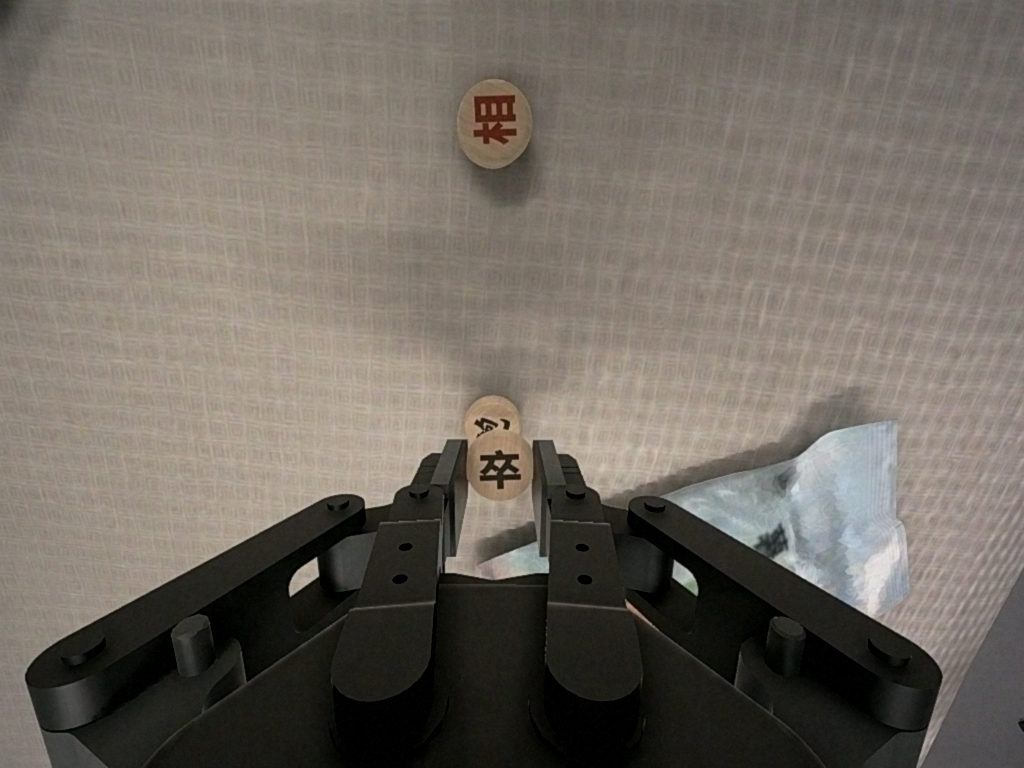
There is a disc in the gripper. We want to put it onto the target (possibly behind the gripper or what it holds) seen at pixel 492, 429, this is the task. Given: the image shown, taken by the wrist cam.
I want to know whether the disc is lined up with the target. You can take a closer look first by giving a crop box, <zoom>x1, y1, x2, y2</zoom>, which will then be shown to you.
<zoom>420, 360, 590, 530</zoom>
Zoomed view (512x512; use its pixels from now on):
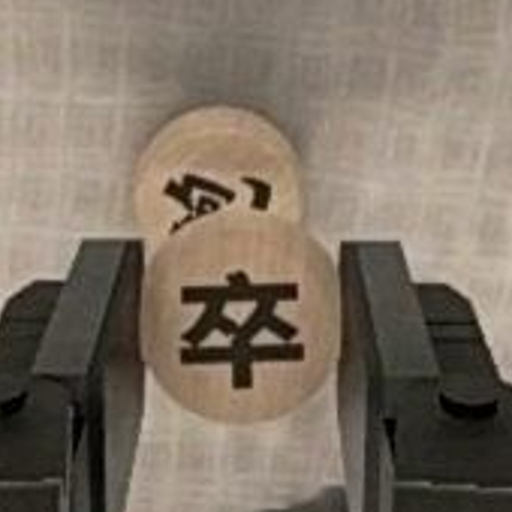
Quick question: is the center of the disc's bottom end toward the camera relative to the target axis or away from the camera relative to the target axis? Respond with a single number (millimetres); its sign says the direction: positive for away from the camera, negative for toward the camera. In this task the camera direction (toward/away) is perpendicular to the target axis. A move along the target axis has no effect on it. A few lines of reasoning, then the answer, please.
Leading end at (242, 300), target at (218, 208)
Gap along the axis ≈ 30.5 mm
Pushed straight on, it lands at (242, 192)
Its miss has a component of 15.8 px toward the camera
Scale that way ≈ 6.44 px/mm
Offset = 15.8 / 6.44 = 2.5 mm
Answer: -2.5
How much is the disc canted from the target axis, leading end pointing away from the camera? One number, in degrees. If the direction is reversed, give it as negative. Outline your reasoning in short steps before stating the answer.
If it were straight, the disc would be seen about 29° from end-on
It's seen about 18° from end-on
Its back end leans 29 - 18 = 11° toward the camera, so its leading end points away from the camera
Answer: +11
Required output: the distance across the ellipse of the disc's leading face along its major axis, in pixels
196
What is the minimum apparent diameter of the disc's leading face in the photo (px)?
187
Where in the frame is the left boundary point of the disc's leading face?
(144, 298)
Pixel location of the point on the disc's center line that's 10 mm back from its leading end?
(241, 328)
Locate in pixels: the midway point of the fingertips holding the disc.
(240, 343)
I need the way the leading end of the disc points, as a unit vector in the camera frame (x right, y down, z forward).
[-0.01, -0.15, 0.99]
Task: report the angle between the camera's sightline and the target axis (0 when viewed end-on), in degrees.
26
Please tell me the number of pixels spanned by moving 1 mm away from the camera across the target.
6.4
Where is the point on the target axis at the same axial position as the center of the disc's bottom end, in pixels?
(214, 317)
